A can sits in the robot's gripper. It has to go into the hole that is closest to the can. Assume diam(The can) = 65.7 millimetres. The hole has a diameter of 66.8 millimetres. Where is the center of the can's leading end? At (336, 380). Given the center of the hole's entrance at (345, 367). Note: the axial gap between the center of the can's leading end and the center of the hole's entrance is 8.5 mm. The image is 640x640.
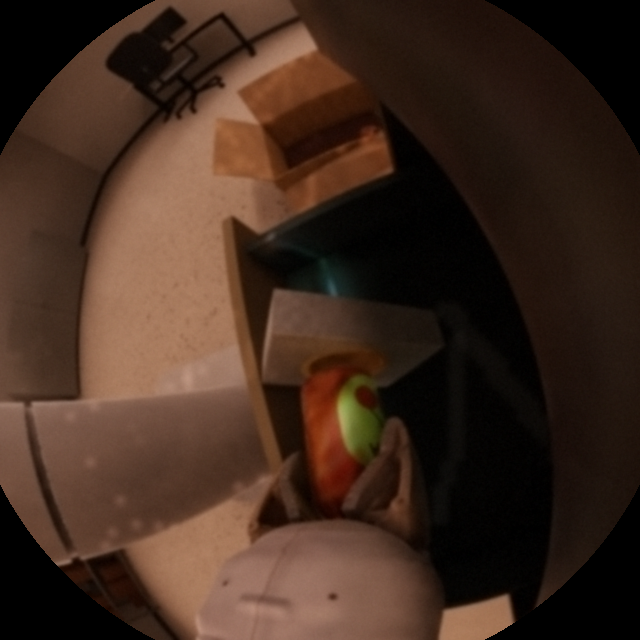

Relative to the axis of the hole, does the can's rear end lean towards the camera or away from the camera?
Towards
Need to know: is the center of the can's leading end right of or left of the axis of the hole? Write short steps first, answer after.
Leading end at (336, 380), hole at (345, 367)
Gap along the axis ≈ 8.5 mm
Pushed straight in, it lands at (335, 371)
Its miss has a component of 10.3 px left
Scale that way ≈ 1.11 px/mm
Offset = 10.3 / 1.11 = 9.3 mm
Final answer: Left
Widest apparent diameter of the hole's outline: 75 px
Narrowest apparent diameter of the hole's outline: 27 px
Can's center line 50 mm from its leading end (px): (346, 431)
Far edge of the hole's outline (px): (346, 379)
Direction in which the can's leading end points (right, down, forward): [-0.12, -0.69, 0.71]
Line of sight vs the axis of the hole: 69°
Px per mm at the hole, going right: 1.1
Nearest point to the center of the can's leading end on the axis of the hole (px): (346, 376)
